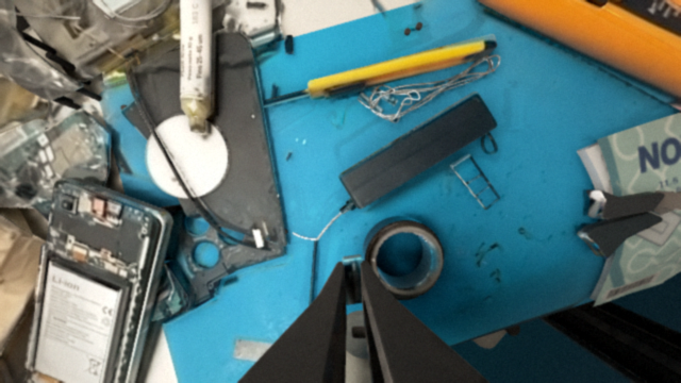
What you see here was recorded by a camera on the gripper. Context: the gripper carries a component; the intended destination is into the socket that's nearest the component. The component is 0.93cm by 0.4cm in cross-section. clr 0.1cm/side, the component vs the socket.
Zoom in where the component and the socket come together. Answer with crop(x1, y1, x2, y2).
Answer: crop(290, 220, 410, 340)
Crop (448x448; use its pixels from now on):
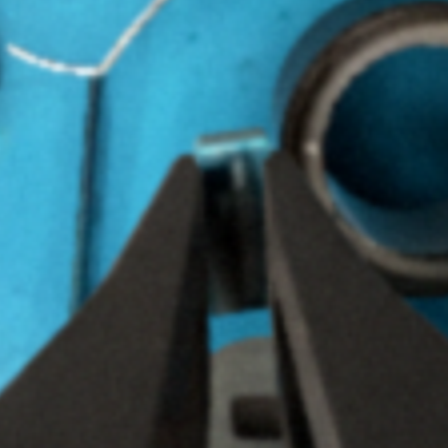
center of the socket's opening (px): (273, 417)
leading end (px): (240, 303)
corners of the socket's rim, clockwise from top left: (231, 396), (312, 396), (318, 439), (233, 438)
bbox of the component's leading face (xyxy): [204, 286, 276, 320]
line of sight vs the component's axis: 39°
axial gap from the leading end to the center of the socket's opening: 13.3 mm
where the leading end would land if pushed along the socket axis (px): (237, 369)
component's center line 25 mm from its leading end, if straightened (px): (245, 161)
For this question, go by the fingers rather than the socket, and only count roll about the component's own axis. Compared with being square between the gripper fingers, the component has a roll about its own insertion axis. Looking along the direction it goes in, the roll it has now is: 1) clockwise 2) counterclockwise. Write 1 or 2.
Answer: 2
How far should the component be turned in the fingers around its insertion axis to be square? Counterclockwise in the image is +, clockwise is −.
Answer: -7°
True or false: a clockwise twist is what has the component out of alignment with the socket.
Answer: False
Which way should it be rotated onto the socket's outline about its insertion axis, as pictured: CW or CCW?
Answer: CW
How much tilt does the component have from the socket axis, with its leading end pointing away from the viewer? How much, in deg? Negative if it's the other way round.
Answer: 1
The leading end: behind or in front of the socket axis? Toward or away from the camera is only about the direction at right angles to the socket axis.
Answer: behind
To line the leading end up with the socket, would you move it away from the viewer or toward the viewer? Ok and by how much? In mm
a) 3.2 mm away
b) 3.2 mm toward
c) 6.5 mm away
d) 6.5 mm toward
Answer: d
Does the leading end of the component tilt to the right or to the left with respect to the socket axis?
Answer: right
